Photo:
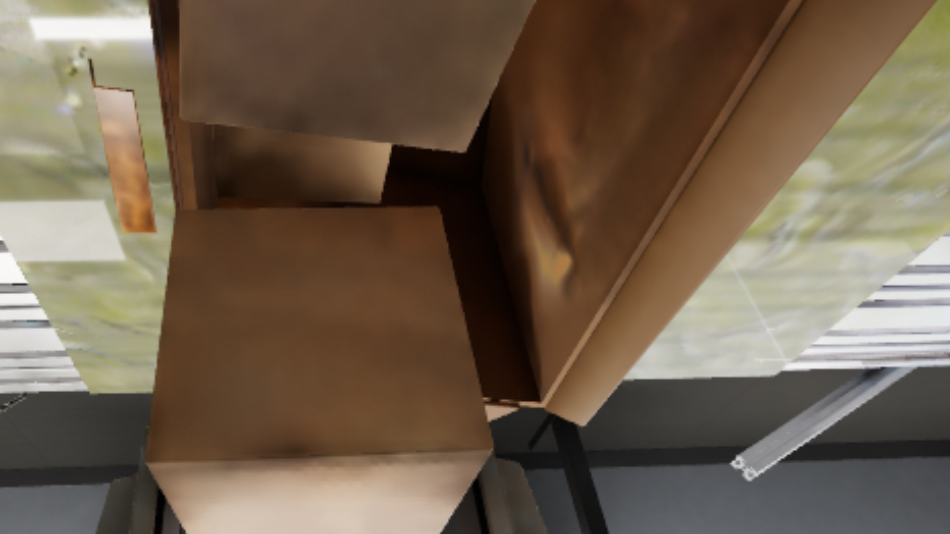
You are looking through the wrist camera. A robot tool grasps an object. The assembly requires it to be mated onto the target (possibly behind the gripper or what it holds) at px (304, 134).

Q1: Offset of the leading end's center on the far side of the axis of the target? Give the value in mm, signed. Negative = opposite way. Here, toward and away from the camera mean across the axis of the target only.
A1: 0.2

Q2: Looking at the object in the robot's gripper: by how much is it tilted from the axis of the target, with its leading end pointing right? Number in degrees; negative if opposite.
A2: -1

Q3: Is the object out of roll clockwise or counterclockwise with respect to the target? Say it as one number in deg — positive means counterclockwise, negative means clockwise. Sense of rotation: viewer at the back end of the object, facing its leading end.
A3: 3
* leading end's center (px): (308, 283)
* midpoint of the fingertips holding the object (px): (315, 421)
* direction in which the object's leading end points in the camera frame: [-0.06, -0.82, 0.57]
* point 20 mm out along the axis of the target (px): (305, 178)

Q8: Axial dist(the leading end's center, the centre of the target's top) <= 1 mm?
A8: no
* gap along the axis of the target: 58.5 mm
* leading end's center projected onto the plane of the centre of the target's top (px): (304, 134)
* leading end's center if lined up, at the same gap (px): (308, 282)
